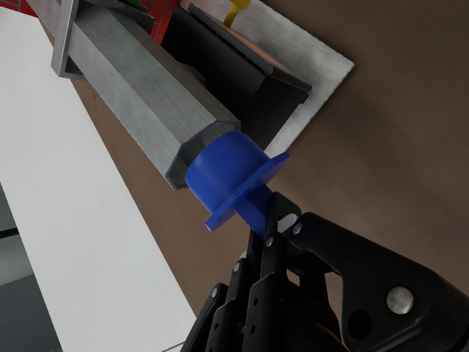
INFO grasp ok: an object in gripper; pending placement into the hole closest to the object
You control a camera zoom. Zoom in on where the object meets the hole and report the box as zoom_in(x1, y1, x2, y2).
zoom_in(120, 90, 280, 250)
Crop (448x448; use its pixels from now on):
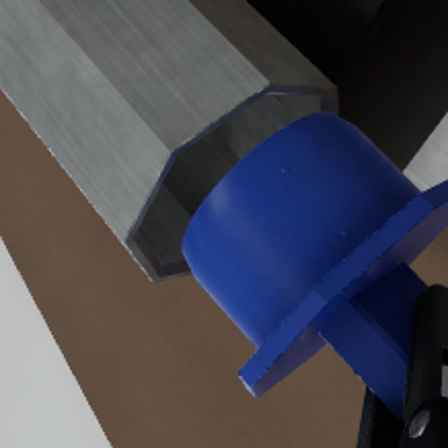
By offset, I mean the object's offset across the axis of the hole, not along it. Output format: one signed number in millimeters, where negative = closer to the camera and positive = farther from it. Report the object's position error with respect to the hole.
-3.9
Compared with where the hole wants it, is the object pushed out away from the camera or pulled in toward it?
Pulled in
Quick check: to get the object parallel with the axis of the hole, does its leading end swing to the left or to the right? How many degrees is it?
1° right
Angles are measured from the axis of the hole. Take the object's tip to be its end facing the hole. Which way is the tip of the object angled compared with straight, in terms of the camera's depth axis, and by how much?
Toward the camera, 9°
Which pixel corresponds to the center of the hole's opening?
(243, 189)
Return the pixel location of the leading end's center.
(262, 187)
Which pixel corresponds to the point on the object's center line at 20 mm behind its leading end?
(322, 251)
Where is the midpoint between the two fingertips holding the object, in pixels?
(440, 336)
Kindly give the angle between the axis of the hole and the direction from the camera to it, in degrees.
63
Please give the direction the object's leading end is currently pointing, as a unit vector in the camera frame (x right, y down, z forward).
[-0.68, -0.71, 0.19]
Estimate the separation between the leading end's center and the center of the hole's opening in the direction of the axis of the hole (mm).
4.8
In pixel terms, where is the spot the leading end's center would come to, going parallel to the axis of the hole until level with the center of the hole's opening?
(249, 173)
